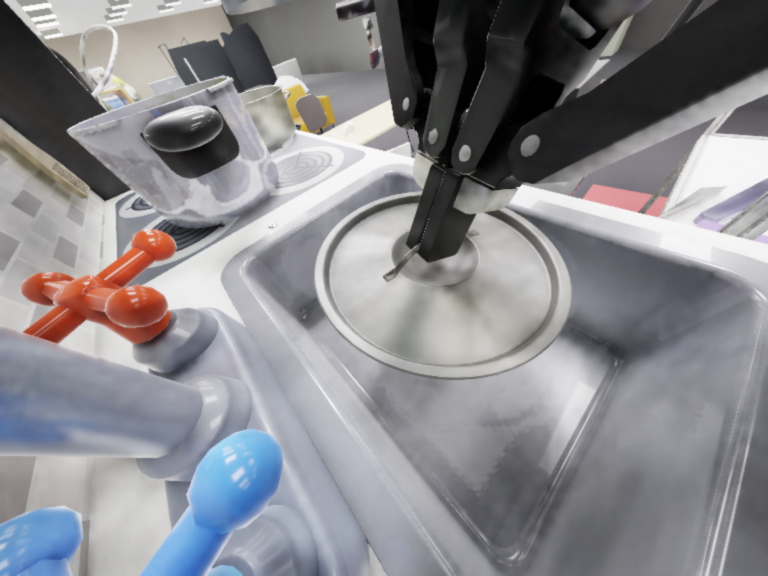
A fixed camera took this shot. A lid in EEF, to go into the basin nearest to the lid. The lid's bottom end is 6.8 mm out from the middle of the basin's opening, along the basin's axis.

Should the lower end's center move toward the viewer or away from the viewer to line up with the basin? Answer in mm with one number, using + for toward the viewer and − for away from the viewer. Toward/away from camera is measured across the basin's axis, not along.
-0.5

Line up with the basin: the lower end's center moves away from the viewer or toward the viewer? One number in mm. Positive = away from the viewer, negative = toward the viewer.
0.5

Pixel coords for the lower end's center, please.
(432, 265)

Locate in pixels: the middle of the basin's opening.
(428, 273)

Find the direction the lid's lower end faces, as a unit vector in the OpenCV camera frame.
[0.05, 0.61, 0.79]

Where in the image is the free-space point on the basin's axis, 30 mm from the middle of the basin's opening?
(426, 230)

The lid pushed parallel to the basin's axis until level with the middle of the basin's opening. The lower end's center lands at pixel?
(432, 273)
